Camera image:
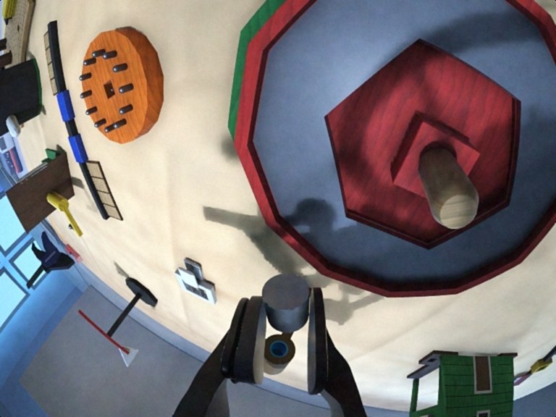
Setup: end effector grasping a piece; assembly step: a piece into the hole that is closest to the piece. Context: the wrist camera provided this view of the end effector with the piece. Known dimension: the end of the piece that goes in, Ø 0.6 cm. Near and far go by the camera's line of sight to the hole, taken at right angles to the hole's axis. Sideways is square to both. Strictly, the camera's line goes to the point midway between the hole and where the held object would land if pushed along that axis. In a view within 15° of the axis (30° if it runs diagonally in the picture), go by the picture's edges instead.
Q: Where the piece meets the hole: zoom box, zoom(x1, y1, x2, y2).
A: zoom(250, 290, 350, 390)
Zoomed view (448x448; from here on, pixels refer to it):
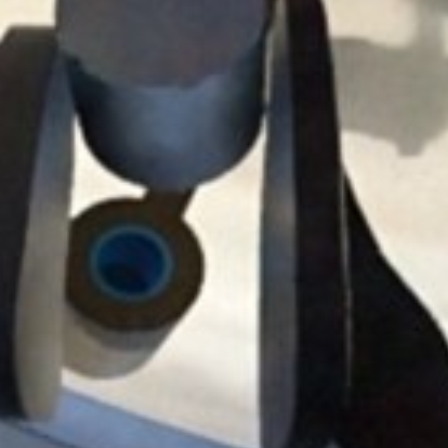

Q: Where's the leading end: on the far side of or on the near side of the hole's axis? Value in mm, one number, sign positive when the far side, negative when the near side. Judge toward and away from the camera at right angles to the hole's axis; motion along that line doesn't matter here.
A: 2.3

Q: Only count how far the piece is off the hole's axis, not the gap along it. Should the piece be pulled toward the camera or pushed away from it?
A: pulled

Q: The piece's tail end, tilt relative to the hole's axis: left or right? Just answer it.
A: Left

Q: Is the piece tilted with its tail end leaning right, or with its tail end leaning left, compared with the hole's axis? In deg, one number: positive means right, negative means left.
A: -14

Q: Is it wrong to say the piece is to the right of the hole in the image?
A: No

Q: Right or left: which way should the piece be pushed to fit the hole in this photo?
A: It should be pushed to the left.

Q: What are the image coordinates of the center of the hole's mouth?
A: (131, 262)

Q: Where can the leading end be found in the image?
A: (178, 183)

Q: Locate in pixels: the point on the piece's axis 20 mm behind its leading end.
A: (170, 98)

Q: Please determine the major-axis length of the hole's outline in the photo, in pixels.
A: 69

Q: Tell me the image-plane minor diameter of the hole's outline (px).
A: 62

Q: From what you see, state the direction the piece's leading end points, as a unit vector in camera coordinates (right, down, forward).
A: [0.08, 0.83, 0.54]

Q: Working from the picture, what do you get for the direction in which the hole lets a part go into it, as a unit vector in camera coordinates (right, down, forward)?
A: [-0.13, 0.76, 0.63]

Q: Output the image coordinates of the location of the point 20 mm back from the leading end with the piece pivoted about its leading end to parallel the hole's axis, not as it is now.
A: (211, 116)

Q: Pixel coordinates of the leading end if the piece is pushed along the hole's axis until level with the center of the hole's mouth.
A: (143, 252)

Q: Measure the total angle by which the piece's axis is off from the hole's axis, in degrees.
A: 14
